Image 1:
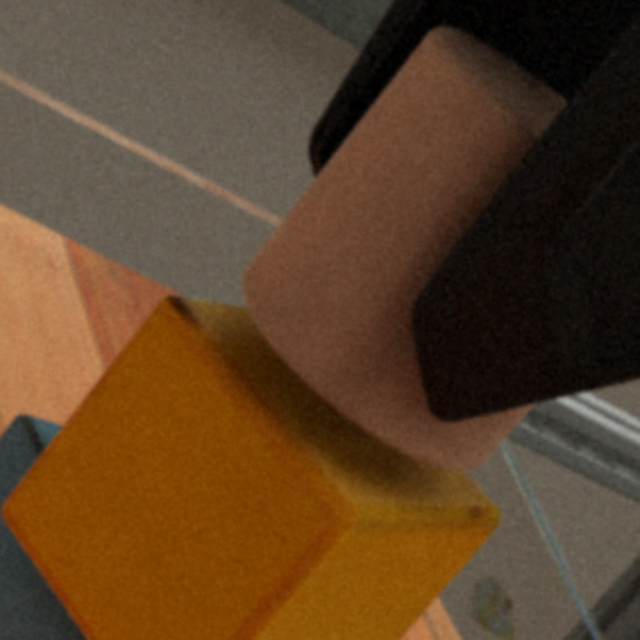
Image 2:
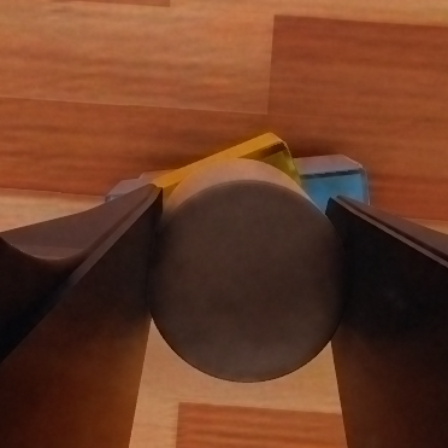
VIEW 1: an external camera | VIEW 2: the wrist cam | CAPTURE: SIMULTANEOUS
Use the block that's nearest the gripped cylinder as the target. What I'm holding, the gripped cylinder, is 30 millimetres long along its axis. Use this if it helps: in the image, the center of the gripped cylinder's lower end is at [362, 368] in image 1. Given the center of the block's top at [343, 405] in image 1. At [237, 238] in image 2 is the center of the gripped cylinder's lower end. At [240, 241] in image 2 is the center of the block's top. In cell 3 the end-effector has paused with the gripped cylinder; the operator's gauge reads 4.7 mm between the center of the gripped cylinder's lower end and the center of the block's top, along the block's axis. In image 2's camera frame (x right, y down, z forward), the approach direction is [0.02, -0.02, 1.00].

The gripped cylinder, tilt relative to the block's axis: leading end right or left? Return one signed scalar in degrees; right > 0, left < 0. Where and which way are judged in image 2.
0
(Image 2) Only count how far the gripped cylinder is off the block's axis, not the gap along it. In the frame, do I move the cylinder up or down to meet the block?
down
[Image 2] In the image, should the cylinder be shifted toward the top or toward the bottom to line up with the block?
Toward the bottom
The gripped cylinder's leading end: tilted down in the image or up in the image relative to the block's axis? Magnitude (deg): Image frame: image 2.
0 degrees
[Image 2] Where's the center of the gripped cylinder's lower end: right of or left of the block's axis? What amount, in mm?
0.7 mm left
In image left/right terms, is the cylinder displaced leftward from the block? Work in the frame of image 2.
Yes
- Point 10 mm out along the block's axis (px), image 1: [406, 328]
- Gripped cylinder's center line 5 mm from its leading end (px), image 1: [394, 329]
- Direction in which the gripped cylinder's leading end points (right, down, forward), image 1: [-0.61, 0.75, 0.25]
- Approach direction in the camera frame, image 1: [-0.61, 0.75, 0.25]
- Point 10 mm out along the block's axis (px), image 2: [242, 253]
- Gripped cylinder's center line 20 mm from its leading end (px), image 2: [242, 264]
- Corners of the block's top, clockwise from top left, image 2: [137, 199], [285, 139], [344, 284], [196, 343]
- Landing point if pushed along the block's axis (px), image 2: [236, 233]
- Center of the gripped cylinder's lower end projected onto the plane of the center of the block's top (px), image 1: [332, 404]
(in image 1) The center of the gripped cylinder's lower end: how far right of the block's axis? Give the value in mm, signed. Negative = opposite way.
-0.8
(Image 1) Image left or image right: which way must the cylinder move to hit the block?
Image right
